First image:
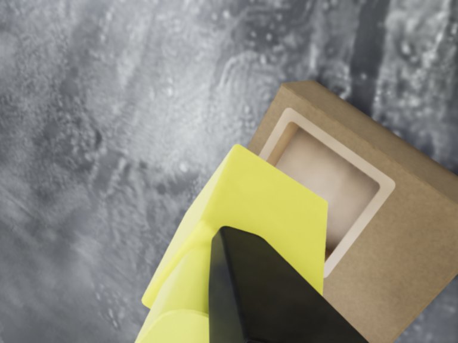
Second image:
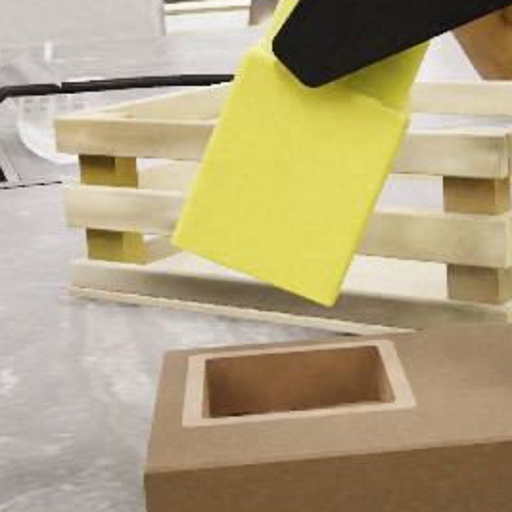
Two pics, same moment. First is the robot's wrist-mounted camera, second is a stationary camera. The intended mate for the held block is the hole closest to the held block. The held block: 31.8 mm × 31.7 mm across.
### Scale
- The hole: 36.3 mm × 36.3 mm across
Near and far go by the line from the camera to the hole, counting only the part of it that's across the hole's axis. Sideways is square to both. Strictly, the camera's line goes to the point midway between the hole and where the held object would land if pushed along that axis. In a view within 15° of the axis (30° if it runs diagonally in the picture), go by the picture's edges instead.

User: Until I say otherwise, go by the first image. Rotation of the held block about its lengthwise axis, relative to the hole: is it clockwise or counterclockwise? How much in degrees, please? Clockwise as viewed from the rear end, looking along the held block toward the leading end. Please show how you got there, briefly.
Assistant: Across its leading end, its midline runs from (208, 180) to (297, 237)
Matched to the hole, that would run from (205, 185) to (301, 233)
So it's rolled about 7° clockwise
Final answer: clockwise, 7°
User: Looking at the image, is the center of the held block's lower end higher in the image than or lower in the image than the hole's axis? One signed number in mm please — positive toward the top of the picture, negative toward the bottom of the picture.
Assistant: 3.9
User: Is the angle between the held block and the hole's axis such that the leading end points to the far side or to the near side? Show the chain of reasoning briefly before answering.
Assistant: Leading end at (253, 209)
10 mm back along its center line: (247, 229)
If it were straight, that would be at (235, 219)
The difference has a component of 3.3 px to the near side
At about 2.9 px/mm, that's 3.3 / 2.9 = 1.1 mm
Its rear end leans asin(1.1 / 10) = 6° that way, so its leading end points to the far side
Final answer: far side
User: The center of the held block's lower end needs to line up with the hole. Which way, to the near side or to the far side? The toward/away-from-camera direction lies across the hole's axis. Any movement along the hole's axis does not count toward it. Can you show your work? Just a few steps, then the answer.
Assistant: The first image: leading end at (253, 209), hole at (306, 194)
The second image: leading end at (260, 254), hole at (295, 379)
Let g be the gap along the axis, d the offset away from the first image's camera, and s the offset downward in the first image
s ≈ -3.9 mm
In the first image it looks 15.6 mm out along the axis: 0.47 g + 0.88 d + 0.02 s = 15.6
In the second image it looks 24.3 mm out along the axis: 0.95 g - 0.3 d - 0.13 s = 24.3
Solving: g = 26.2 mm, d = 3.8 mm
Final answer: near side
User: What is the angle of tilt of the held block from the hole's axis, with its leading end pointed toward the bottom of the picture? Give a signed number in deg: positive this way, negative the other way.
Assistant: -24
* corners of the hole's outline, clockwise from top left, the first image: (290, 119), (382, 185), (321, 266), (242, 201)
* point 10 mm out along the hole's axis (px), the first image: (293, 201)
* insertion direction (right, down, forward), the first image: [0.54, -0.20, 0.82]
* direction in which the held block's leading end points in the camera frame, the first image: [0.21, -0.48, 0.85]
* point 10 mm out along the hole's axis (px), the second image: (292, 331)
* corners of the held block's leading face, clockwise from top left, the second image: (196, 206), (341, 263), (332, 308), (168, 244)
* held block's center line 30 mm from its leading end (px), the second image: (318, 112)
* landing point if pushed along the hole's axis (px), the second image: (269, 384)
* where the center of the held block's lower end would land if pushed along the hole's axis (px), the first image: (291, 189)
